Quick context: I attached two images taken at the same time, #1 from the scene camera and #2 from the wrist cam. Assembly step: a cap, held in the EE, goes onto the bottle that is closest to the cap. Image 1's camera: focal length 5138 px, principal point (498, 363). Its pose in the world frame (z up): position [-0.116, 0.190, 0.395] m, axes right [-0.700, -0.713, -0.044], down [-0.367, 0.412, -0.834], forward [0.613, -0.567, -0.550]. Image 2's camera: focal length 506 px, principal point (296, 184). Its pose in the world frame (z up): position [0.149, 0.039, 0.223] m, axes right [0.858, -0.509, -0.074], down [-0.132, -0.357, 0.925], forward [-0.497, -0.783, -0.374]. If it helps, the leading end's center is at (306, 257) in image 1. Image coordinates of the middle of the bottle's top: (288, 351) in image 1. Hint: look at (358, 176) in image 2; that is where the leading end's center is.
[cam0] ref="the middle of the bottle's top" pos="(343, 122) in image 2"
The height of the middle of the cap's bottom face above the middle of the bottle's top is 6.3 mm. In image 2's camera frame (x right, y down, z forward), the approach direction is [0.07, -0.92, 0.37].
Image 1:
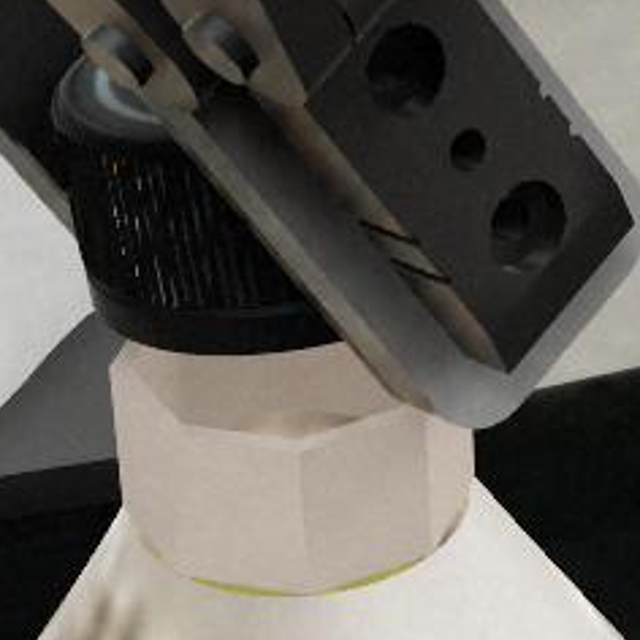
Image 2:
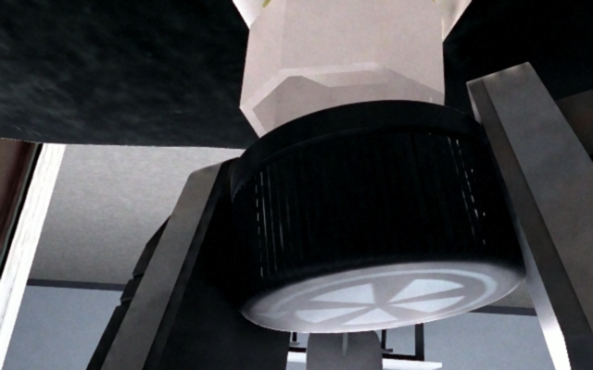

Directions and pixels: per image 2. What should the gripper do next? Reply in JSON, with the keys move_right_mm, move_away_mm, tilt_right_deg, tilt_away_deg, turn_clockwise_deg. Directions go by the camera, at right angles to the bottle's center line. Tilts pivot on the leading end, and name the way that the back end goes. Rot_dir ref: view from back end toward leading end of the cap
{"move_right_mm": -2.1, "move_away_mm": -2.4, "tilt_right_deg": -10, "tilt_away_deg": 5, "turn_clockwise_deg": 0}
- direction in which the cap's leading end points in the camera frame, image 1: [0.17, 0.89, 0.43]
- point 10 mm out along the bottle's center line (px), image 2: (340, 196)
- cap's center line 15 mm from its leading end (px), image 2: (378, 294)
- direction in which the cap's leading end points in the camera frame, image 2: [-0.09, -0.89, 0.46]
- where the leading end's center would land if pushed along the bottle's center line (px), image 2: (360, 132)
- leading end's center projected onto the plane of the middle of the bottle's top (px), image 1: (311, 329)
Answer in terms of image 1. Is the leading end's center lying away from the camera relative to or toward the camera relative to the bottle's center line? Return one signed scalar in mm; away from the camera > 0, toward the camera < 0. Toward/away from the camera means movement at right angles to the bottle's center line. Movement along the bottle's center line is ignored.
2.7
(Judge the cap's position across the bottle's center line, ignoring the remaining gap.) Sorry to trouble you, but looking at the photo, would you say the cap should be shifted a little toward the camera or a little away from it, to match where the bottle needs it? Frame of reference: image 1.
toward
